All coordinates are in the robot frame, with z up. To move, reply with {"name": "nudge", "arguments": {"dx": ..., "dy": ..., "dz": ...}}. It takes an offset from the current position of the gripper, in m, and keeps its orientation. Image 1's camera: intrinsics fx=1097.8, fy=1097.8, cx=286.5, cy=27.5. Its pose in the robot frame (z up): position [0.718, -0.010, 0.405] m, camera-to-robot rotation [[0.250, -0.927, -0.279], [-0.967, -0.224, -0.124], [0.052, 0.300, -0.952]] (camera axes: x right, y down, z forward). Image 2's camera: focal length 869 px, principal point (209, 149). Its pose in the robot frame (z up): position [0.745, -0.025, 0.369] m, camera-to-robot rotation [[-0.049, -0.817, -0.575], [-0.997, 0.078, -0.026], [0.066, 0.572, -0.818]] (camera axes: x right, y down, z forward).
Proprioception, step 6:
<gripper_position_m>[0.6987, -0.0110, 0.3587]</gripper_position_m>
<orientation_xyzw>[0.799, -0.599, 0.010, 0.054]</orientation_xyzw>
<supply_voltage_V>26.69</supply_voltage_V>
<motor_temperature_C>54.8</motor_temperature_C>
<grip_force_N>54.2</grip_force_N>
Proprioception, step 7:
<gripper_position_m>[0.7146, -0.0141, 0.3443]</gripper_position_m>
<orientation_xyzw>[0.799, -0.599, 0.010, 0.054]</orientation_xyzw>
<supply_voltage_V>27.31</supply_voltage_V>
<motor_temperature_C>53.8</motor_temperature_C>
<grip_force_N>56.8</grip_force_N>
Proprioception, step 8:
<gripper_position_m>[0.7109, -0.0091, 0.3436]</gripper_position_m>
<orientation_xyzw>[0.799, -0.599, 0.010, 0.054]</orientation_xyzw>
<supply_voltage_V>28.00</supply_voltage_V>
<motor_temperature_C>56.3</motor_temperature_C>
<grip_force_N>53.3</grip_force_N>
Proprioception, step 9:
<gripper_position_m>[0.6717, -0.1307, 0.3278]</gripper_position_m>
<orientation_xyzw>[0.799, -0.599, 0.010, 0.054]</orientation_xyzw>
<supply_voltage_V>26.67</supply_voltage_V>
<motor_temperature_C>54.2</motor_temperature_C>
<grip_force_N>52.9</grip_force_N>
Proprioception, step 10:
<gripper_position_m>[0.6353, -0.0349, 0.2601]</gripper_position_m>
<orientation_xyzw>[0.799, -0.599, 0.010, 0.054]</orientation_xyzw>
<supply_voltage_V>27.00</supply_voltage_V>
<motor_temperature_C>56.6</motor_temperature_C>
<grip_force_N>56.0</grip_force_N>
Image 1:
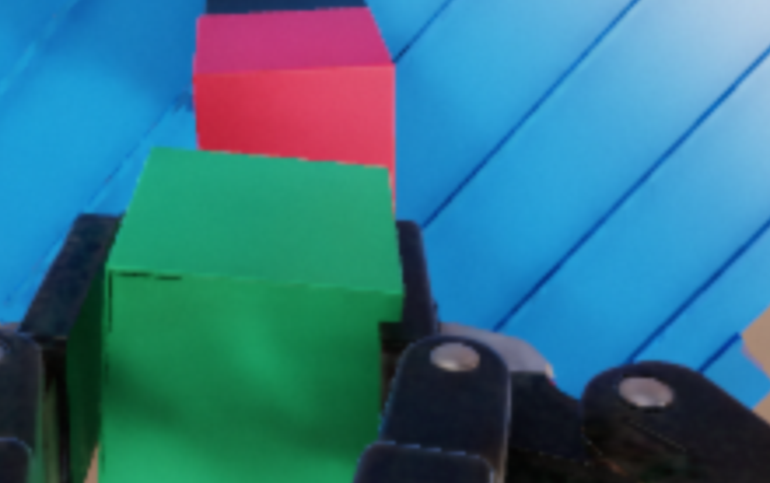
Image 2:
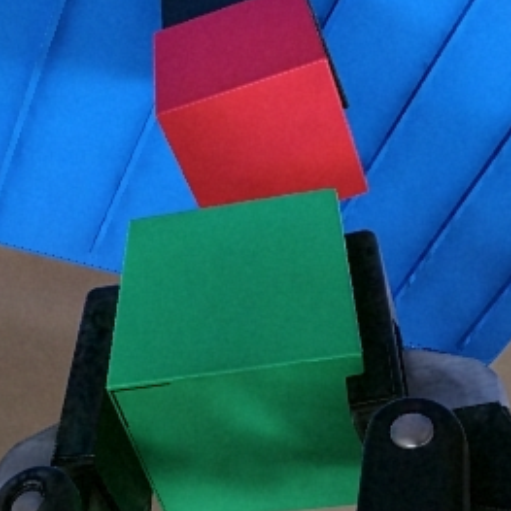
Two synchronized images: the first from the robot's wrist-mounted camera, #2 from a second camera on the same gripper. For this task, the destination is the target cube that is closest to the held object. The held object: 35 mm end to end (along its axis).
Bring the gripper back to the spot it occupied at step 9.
{"name": "nudge", "arguments": {"dx": 0.0364, "dy": -0.0958, "dz": 0.0677}}
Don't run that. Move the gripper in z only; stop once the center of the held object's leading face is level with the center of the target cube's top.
{"name": "nudge", "arguments": {"dx": 0.0000, "dy": 0.0000, "dz": -0.0307}}
